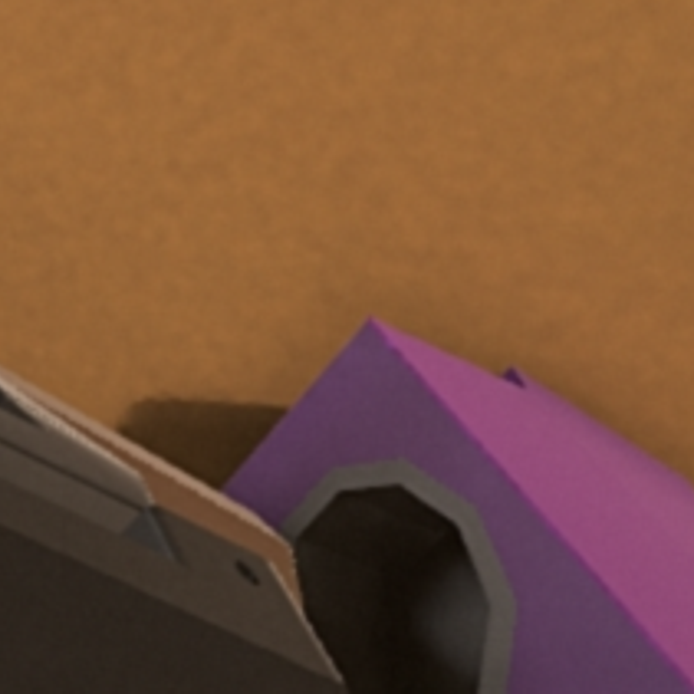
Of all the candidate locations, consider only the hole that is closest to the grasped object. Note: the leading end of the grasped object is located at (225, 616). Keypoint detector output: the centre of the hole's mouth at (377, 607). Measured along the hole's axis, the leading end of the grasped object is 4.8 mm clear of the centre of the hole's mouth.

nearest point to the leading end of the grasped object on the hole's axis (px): (354, 597)
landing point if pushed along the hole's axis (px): (247, 624)
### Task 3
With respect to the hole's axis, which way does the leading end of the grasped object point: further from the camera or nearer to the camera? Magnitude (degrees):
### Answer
nearer, 3.7°
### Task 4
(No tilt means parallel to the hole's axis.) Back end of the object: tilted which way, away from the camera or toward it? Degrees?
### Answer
Away from the camera, 3.7°
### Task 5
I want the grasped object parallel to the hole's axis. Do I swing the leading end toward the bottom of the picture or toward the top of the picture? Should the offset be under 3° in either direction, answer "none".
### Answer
up
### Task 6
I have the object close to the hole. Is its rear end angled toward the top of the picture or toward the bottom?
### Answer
Top
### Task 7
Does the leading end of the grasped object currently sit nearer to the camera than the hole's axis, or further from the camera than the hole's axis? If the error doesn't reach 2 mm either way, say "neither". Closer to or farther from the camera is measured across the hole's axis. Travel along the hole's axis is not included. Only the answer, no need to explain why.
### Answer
further
